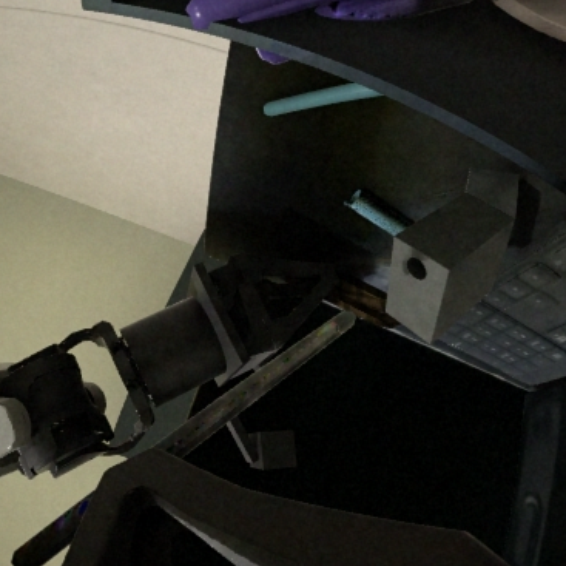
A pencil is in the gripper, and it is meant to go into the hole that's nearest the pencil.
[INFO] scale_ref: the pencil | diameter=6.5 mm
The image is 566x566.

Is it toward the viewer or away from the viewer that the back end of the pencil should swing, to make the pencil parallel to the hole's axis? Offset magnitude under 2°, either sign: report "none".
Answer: away

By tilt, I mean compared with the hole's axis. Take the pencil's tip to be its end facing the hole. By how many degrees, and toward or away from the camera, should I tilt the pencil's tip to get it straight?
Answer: 23 degrees, toward the camera.

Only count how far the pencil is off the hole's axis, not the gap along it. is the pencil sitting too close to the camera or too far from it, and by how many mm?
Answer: too far from the camera, 4.6 mm

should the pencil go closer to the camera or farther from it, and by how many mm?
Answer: closer to the camera, 4.6 mm
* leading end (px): (350, 316)
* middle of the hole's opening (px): (416, 268)
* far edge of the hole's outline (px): (410, 273)
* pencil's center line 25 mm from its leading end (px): (312, 344)
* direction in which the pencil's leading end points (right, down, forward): [0.52, -0.43, 0.74]
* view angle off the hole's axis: 50°
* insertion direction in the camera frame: [0.71, -0.56, 0.43]
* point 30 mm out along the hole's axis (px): (366, 305)
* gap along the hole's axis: 35.7 mm
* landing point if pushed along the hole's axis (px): (410, 272)
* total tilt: 23°
